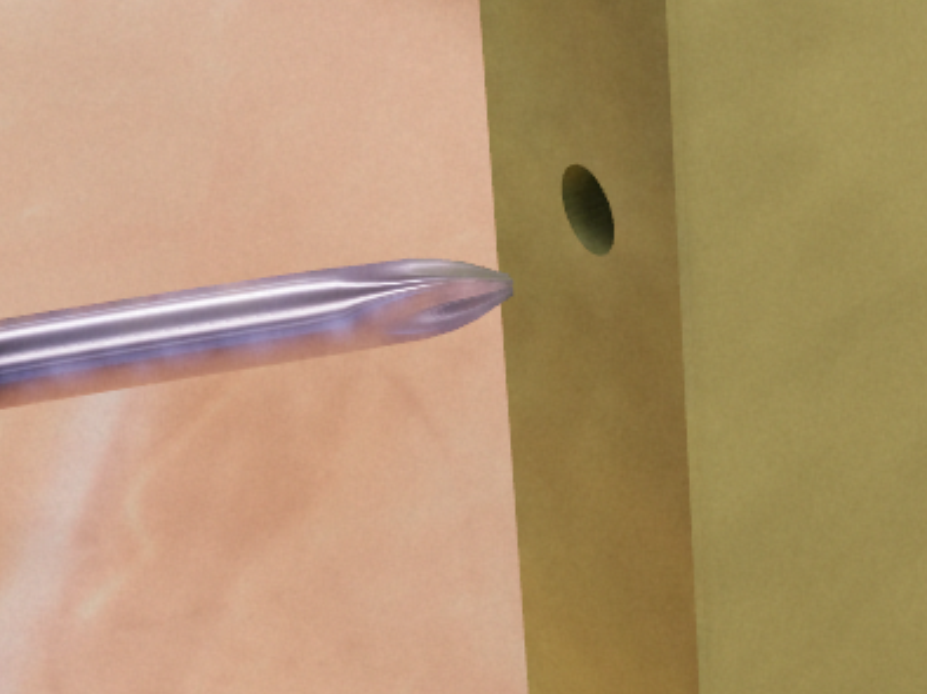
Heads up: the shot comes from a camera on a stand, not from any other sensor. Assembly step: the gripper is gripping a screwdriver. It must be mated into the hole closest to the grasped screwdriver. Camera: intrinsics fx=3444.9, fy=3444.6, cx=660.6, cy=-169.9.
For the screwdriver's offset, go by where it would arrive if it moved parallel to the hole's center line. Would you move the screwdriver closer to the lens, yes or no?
Yes
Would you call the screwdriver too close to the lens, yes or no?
No
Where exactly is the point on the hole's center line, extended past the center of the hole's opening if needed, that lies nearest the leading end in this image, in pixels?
[515, 236]
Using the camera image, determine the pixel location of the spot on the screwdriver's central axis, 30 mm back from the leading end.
[93, 349]
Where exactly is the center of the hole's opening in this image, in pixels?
[587, 210]
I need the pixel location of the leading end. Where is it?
[511, 284]
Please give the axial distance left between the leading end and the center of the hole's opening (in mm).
6 mm
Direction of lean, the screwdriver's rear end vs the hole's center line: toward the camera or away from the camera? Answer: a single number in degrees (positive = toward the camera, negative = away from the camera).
-11
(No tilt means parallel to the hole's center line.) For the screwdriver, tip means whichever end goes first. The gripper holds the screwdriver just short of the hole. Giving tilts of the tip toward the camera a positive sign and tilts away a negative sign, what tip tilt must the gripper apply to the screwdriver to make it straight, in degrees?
-11°
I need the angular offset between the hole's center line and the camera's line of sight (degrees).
63 degrees
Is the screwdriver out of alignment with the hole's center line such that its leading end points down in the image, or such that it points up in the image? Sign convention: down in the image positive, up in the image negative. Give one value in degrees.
11
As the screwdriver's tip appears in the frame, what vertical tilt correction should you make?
Tip tilted up
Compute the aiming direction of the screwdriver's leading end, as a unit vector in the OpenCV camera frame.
[0.94, -0.11, 0.32]
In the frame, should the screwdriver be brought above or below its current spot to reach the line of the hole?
Above
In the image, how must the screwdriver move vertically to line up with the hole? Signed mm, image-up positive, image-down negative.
+3 mm
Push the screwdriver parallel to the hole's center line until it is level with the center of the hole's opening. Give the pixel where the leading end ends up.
[583, 257]
